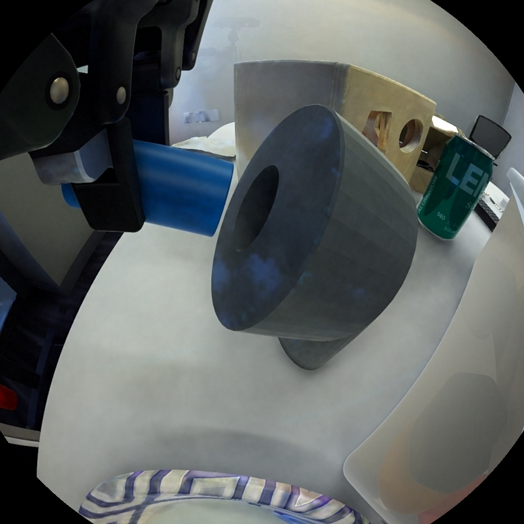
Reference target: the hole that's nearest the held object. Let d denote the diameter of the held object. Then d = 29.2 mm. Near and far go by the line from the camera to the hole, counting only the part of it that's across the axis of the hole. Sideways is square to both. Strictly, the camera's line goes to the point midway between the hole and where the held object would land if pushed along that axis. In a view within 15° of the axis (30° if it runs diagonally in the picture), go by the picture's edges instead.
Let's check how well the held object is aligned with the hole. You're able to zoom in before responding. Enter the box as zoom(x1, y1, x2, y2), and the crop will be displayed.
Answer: zoom(90, 90, 320, 320)
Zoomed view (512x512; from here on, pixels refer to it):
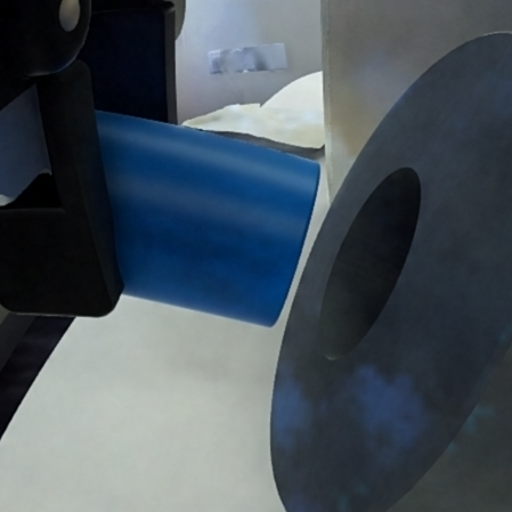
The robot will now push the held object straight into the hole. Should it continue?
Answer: No. Tilt the held object's tail end 6° toward the top of the picture and 4° nearer to the camera, pivoting on its leading end. Shift the held object 3.7 mm nearer to the camera. Then slide it straight in.
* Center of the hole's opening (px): [363, 260]
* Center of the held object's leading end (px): [293, 245]
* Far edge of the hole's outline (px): [338, 251]
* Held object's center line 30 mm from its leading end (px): [124, 204]
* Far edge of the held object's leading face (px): [287, 241]
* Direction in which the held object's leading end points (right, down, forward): [0.92, 0.20, 0.34]
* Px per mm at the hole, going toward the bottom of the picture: 5.9
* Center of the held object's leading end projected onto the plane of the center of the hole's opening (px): [352, 268]
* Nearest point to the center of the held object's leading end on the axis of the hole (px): [301, 235]
